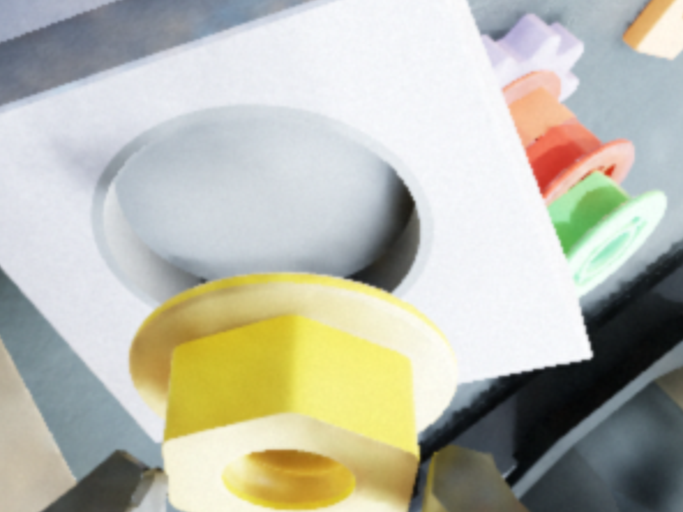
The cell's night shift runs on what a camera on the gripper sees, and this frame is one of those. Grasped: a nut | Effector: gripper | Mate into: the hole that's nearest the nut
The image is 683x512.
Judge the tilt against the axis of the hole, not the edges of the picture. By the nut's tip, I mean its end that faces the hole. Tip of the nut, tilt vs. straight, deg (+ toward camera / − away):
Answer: 4°

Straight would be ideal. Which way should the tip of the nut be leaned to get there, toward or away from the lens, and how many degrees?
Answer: Away from the lens, 4°

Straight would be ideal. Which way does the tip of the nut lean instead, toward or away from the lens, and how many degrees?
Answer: Toward the lens, 4°

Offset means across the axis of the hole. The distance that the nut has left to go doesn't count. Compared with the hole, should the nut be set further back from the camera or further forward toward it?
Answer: Further back

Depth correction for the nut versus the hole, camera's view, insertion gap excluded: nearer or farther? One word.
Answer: farther

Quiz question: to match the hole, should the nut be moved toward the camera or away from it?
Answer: Away from it

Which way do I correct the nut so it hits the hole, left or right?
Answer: left
